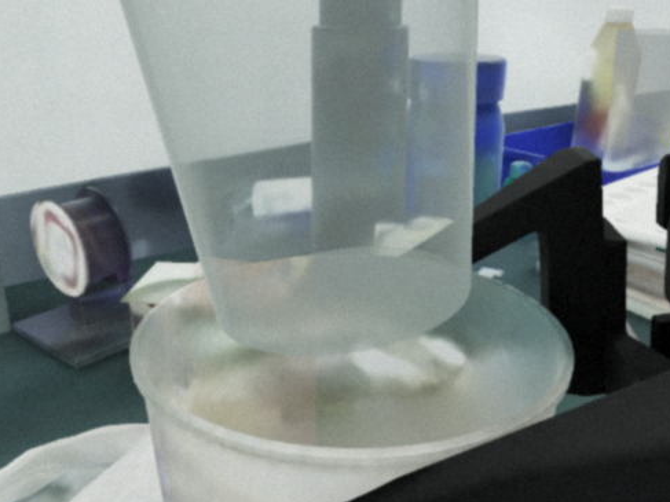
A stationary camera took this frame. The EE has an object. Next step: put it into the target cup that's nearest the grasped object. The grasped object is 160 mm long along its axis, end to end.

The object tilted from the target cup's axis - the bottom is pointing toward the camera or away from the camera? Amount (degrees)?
0 deg
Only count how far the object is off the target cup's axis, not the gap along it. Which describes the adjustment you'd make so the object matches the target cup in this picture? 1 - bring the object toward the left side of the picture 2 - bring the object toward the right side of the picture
2
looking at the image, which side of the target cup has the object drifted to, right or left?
left
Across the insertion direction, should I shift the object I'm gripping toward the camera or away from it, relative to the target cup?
I should shift it toward the camera.
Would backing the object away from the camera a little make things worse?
Yes
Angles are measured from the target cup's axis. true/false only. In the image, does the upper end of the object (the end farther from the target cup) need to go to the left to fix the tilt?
false
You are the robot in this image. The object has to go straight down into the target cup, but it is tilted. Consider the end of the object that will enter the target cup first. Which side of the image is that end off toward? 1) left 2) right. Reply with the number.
2
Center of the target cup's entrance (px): (350, 327)
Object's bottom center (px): (342, 293)
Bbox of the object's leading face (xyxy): [216, 246, 470, 355]
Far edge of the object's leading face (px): (342, 248)
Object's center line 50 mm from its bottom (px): (306, 33)
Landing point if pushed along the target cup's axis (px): (341, 318)
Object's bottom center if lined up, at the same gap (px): (350, 301)
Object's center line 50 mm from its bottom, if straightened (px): (342, 30)
